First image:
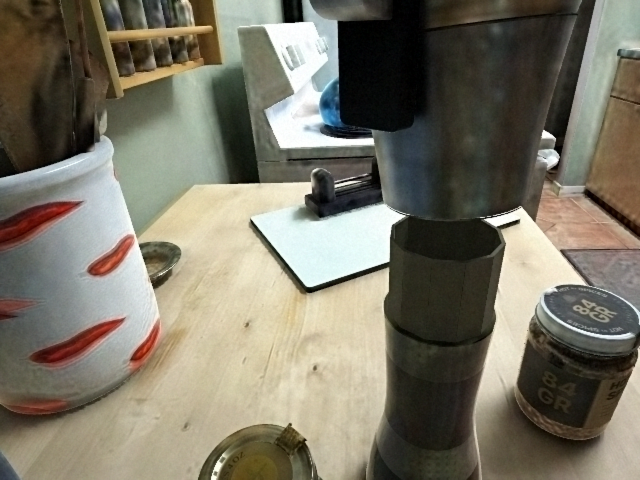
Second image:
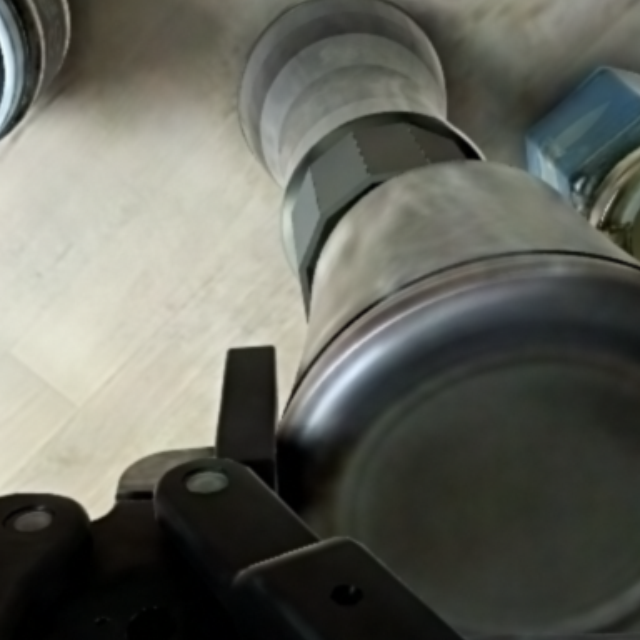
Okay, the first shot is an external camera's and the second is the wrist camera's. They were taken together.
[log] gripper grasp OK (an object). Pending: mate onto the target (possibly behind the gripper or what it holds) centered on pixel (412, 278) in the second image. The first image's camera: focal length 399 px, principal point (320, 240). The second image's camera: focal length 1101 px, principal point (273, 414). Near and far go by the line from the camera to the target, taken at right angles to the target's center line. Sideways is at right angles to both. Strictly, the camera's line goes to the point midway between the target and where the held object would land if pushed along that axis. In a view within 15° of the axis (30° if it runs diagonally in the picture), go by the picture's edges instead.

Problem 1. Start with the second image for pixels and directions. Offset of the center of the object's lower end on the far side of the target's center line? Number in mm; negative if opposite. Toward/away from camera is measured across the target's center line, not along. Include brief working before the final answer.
The second image: leading end at (452, 293), target at (412, 278)
The first image: leading end at (452, 195), target at (445, 233)
Let g be the gap along the axis, d the offset away from the second image's camera, and s the offset to the right in the second image
s ≈ 5.4 mm
In the second image it looks 5.0 mm out along the axis: 0.37 g + 0.93 d - 0.03 s = 5.0
In the first image it looks 13.6 mm out along the axis: 0.89 g + 0.06 d - 0.46 s = 13.6
Solving: g = 18.2 mm, d = -1.7 mm
Answer: -1.7
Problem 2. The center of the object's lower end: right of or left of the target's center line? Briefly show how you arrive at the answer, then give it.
Leading end at (452, 293), target at (412, 278)
Gap along the axis ≈ 18.2 mm
Pushed straight on, it lands at (436, 258)
Its miss has a component of 29.5 px right
Scale that way ≈ 5.42 px/mm
Offset = 29.5 / 5.42 = 5.4 mm
Answer: Right
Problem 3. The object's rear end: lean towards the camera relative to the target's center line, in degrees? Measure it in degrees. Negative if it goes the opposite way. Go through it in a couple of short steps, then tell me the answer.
If it were straight, the object would be seen about 23° from end-on
It's seen about 28° from end-on
Its rear end leans 28 - 23 = 5° away from the camera, so its leading end points towards the camera
Answer: -5
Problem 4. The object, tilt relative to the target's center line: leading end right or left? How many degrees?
3° right
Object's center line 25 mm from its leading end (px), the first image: (453, 123)
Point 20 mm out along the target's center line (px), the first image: (450, 185)
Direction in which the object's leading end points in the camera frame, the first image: [0.11, 0.91, 0.40]
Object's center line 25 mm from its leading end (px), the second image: (477, 366)
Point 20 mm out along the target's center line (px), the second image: (428, 318)
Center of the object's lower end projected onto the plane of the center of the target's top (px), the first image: (447, 240)
